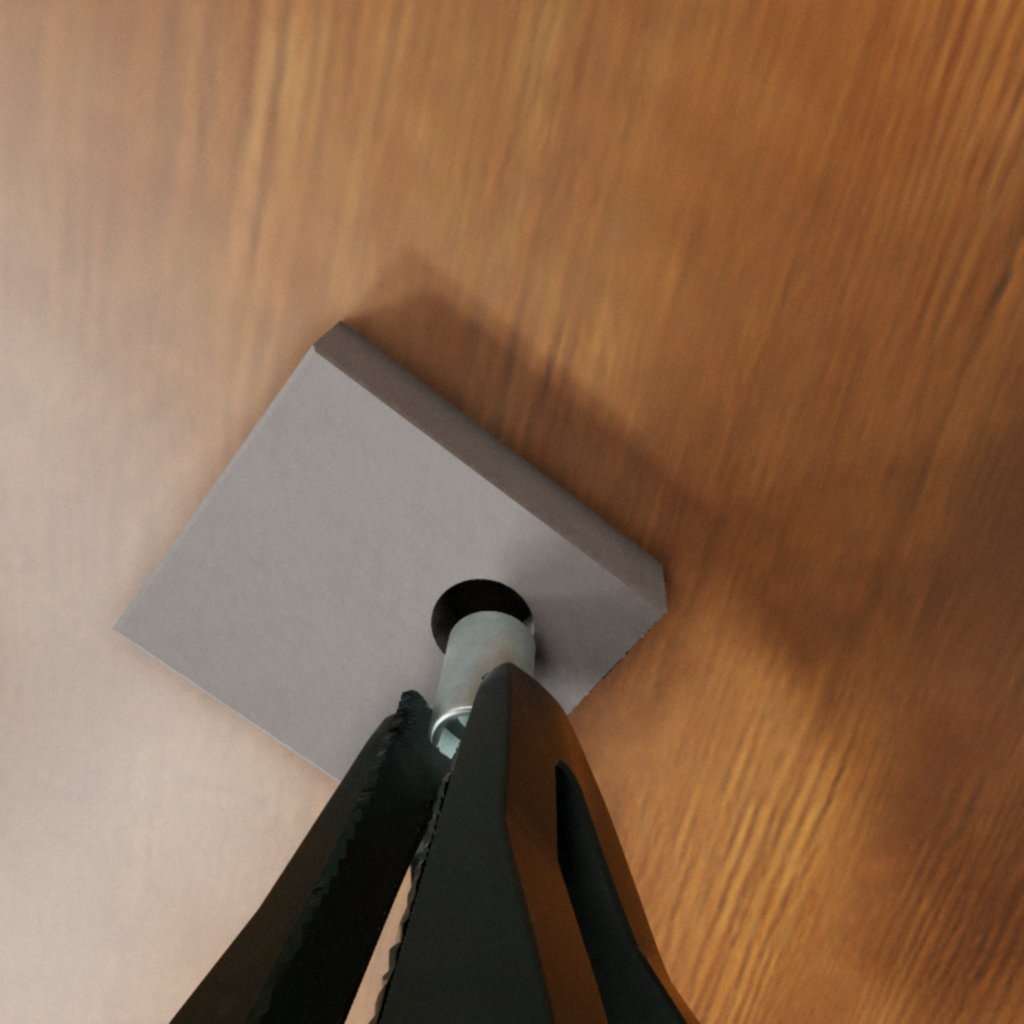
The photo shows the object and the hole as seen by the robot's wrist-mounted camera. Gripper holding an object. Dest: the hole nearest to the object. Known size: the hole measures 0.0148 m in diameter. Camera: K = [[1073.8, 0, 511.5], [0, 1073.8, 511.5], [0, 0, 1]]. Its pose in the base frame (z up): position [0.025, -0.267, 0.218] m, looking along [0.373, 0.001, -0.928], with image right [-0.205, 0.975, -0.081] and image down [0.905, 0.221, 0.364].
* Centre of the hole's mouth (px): [482, 626]
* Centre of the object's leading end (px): [492, 644]
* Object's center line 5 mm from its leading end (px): [488, 666]
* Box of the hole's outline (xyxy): [431, 579, 533, 671]
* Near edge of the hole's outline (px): [492, 580]
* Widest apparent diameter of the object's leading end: 87 px
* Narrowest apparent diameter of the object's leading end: 68 px
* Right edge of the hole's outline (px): [532, 637]
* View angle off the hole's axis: 28.2°
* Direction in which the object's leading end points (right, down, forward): [0.09, -0.51, 0.85]
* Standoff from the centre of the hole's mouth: 1.8 mm
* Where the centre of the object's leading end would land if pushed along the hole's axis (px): [493, 638]
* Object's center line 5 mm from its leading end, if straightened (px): [488, 661]

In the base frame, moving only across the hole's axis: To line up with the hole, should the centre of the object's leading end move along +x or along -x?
-x

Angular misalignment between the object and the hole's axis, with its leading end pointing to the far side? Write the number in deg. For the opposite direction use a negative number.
-9.6

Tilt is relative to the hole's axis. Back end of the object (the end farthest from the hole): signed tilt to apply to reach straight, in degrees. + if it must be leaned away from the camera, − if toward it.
-9.6°

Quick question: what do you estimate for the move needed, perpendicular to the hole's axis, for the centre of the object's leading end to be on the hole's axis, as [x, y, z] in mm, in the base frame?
[-1.5, -2.0, 0.0]

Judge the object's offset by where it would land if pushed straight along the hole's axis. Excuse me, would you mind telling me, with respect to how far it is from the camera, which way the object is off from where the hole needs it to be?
Too far from the camera

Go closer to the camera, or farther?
Closer.

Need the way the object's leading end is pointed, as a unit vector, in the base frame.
[-0.17, -0.03, -0.99]
